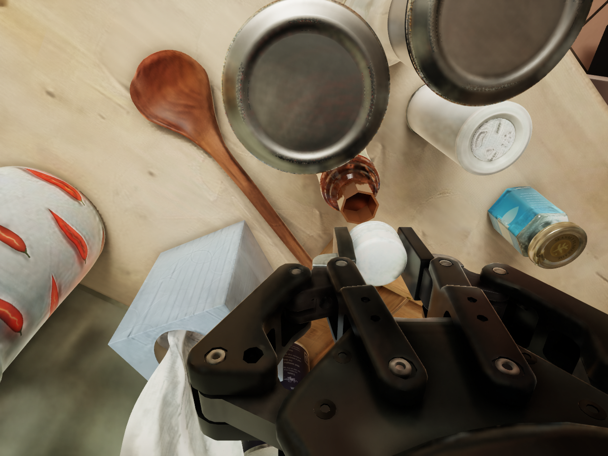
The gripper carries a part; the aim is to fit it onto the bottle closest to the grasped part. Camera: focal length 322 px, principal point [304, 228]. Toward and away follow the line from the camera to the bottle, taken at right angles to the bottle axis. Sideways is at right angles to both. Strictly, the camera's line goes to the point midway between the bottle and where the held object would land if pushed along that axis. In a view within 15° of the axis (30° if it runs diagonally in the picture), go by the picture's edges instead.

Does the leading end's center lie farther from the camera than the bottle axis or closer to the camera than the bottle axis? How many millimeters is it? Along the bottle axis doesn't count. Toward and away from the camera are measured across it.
Farther, 4.6 mm

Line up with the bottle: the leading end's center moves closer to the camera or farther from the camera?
Closer

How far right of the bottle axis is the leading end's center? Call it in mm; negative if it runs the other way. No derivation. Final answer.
-1.7

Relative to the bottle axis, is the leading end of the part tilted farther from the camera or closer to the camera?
Farther

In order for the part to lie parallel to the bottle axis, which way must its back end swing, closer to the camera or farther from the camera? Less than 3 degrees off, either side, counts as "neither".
Farther
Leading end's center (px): [371, 245]
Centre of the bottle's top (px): [359, 208]
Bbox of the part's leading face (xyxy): [343, 220, 398, 268]
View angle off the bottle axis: 30 degrees
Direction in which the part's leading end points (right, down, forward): [0.00, -0.43, 0.90]
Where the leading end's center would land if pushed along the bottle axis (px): [359, 214]
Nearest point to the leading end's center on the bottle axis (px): [371, 237]
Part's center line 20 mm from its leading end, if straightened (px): [380, 267]
